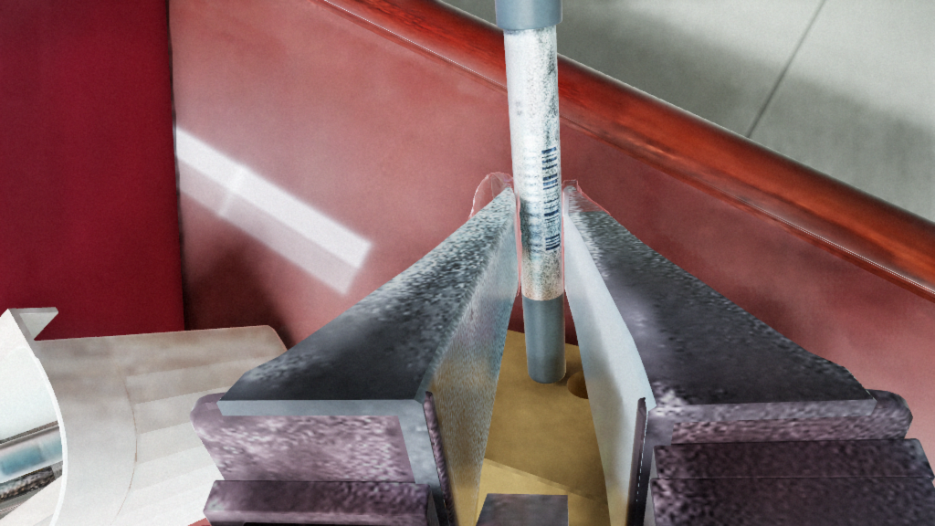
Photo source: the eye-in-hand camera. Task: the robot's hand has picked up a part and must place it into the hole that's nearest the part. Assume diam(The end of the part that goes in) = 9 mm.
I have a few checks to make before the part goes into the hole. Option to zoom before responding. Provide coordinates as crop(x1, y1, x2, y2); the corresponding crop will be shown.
crop(420, 220, 660, 460)
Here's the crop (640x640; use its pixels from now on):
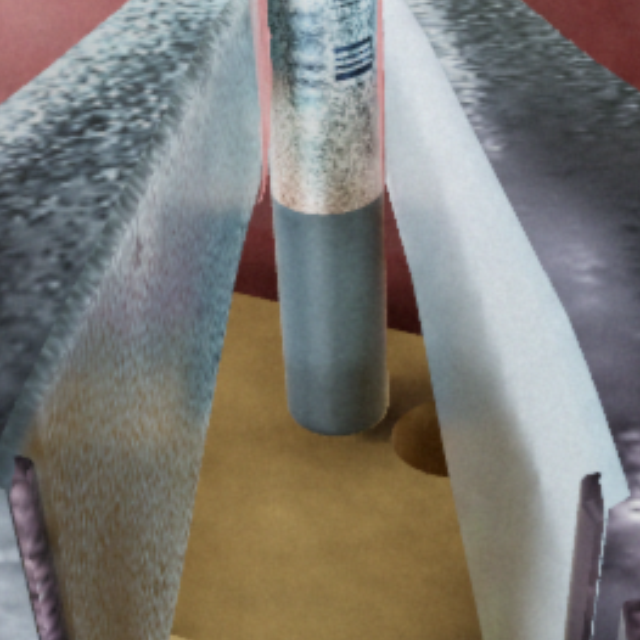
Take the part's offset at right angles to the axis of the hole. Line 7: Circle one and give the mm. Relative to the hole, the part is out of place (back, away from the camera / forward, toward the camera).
Back, away from the camera, 1.5 mm
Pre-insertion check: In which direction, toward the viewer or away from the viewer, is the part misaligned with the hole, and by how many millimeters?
Away from the viewer, 1.5 mm
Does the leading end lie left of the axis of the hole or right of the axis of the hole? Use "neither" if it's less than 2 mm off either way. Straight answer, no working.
left
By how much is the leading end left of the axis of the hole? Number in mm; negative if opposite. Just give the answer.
9.9
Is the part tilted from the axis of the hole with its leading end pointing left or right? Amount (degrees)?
1° left
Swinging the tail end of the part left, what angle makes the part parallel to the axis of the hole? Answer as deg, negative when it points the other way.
1
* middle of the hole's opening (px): [456, 436]
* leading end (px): [338, 410]
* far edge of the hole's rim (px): [452, 398]
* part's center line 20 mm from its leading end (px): [328, 210]
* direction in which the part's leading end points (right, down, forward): [0.09, 0.88, 0.47]
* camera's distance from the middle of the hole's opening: 17.5 cm
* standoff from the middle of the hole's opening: 2.2 mm
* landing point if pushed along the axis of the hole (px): [339, 430]
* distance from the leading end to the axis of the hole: 10.0 mm
